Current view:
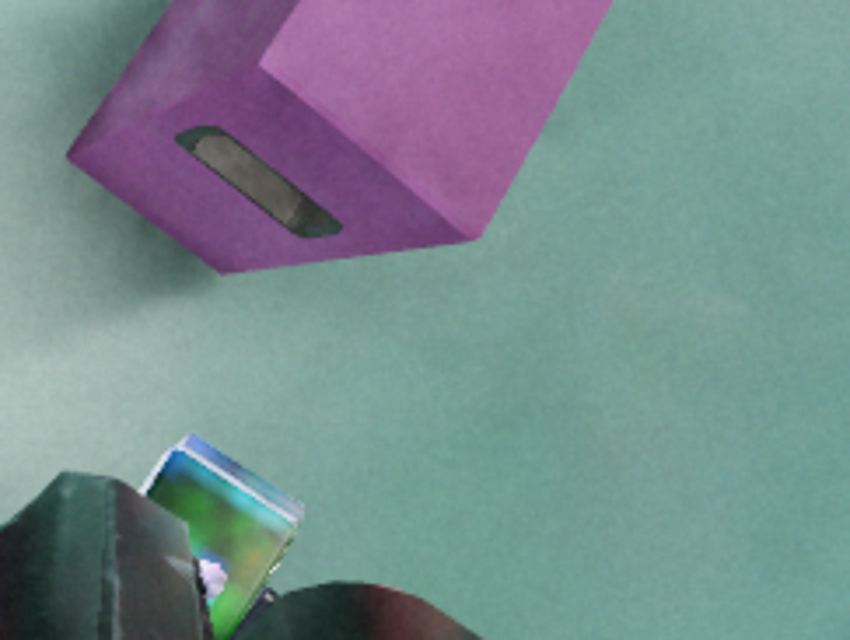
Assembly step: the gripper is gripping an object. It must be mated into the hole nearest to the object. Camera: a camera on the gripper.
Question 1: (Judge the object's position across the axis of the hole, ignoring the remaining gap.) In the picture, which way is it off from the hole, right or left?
right

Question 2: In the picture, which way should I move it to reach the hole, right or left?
left

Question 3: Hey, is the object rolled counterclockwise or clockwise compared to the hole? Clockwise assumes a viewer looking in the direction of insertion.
counterclockwise

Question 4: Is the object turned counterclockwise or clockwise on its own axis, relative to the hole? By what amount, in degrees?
counterclockwise, 17 deg

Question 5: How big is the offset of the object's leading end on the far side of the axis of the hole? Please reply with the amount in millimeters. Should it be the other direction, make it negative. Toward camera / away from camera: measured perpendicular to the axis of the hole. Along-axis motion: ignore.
-3.5

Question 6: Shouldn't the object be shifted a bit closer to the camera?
No

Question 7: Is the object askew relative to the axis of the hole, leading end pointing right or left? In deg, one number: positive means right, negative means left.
1
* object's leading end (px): (242, 473)
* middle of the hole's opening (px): (258, 183)
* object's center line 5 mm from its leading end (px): (211, 522)
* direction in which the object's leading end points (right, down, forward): [0.54, -0.83, 0.15]
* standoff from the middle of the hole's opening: 24.2 mm
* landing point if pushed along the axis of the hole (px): (382, 245)
